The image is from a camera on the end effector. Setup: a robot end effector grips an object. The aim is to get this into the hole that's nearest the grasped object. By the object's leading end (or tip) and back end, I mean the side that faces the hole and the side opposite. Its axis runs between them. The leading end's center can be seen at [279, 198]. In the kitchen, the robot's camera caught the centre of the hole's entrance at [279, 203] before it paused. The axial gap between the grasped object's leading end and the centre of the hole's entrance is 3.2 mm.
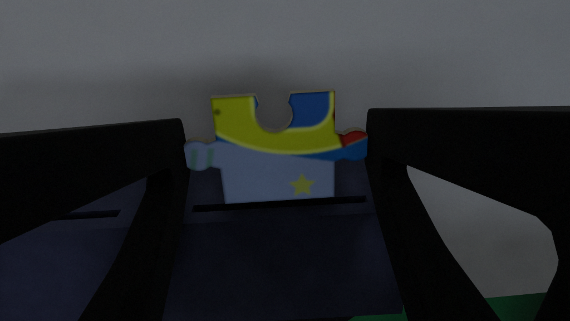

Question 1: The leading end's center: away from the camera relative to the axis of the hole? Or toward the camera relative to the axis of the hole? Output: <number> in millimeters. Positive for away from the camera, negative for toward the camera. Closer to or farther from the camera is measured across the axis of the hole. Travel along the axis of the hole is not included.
-1.8
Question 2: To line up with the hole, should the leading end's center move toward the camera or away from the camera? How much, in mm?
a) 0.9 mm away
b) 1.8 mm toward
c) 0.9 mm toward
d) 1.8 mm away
d
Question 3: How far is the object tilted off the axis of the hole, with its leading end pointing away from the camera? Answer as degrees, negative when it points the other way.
-3
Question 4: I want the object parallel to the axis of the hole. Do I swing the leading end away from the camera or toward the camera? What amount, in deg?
Away, 3°
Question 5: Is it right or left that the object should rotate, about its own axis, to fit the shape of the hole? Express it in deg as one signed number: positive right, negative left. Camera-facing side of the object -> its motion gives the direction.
-1
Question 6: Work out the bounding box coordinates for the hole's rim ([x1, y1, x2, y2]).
[191, 195, 368, 212]
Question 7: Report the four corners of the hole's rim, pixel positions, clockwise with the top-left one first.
[193, 205], [365, 195], [368, 202], [191, 212]
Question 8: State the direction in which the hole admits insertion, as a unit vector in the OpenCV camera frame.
[0.05, 0.88, 0.47]
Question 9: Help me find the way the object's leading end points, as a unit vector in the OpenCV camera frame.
[0.05, 0.91, 0.42]
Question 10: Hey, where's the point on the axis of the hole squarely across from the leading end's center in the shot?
[278, 194]
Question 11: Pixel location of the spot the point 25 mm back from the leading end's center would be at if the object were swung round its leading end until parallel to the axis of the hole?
[273, 109]
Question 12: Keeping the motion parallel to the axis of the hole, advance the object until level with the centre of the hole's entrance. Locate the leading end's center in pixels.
[280, 207]
